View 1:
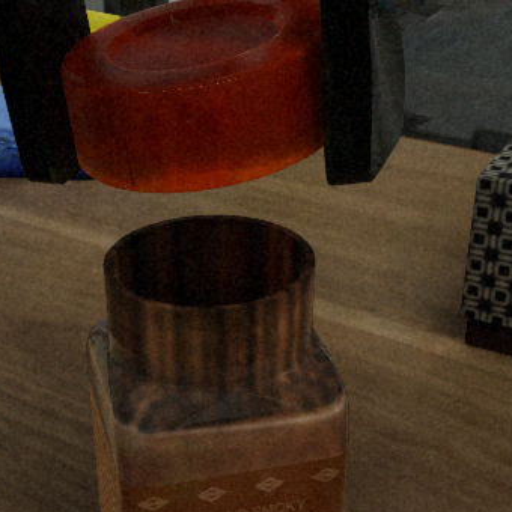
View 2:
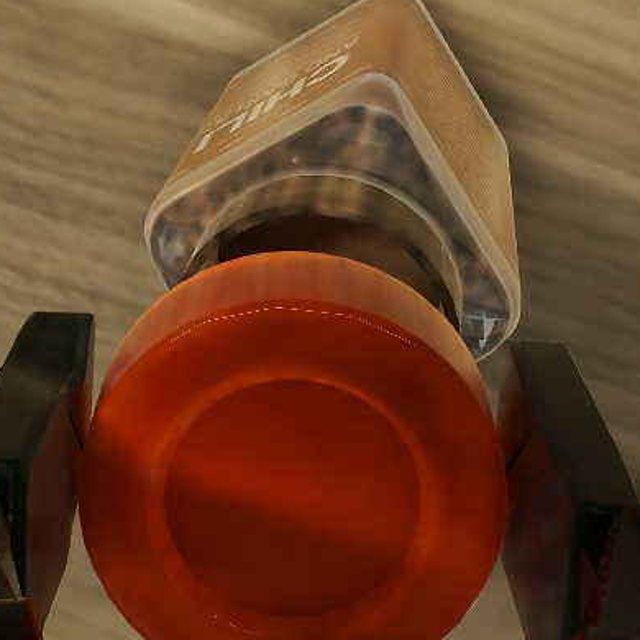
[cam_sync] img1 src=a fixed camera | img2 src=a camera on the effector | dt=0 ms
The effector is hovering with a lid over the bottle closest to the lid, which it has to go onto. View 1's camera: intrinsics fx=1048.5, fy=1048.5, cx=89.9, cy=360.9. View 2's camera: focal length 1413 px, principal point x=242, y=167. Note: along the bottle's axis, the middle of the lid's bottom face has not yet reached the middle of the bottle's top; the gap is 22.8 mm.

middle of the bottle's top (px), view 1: x=208, y=258
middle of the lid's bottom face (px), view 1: x=208, y=131
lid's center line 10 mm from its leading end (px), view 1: x=199, y=73
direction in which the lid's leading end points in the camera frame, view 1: [0.21, 0.81, 0.55]
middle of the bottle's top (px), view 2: x=312, y=342
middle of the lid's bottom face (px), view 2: x=292, y=441
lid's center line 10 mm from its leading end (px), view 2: x=291, y=480
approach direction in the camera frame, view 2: [0.15, -0.30, 0.94]
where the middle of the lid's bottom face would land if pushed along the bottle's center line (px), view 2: x=312, y=354
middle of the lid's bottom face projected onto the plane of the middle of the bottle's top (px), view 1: x=210, y=254
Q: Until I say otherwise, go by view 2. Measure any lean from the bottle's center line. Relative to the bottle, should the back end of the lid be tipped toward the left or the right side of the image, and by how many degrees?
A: Toward the left side, 5 degrees
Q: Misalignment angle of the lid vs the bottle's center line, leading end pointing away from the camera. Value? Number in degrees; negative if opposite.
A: +6
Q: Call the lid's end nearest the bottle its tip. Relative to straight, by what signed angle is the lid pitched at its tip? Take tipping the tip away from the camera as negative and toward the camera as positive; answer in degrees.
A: -6°
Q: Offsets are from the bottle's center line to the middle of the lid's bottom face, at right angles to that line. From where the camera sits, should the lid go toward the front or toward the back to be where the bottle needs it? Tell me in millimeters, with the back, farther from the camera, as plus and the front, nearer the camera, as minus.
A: -1.7 mm
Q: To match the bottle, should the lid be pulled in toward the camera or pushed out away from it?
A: Pulled in
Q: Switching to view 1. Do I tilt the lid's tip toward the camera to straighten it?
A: Yes.
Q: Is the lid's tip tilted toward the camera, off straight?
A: No.
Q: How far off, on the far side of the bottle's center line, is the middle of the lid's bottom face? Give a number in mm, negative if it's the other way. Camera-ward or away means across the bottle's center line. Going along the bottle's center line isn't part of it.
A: +1.7
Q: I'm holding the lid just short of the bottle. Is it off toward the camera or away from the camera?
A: It's off away from the camera.
